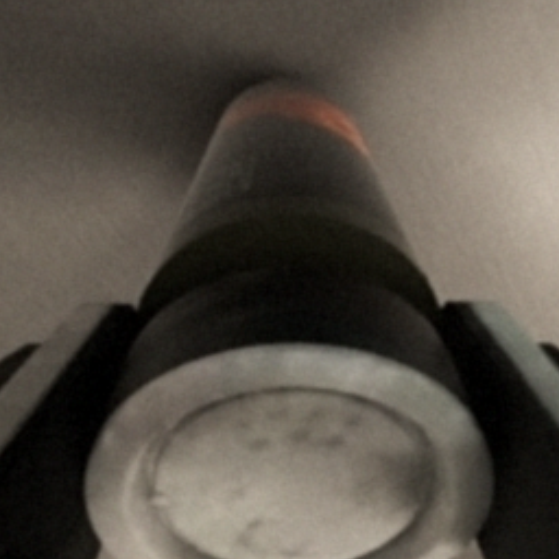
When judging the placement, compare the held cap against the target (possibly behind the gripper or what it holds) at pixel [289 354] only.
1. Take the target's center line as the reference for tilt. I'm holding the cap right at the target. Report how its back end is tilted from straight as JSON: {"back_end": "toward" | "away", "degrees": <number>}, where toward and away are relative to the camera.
{"back_end": "away", "degrees": 2}
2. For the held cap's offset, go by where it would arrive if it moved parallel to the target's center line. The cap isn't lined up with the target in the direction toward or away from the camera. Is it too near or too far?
Too far
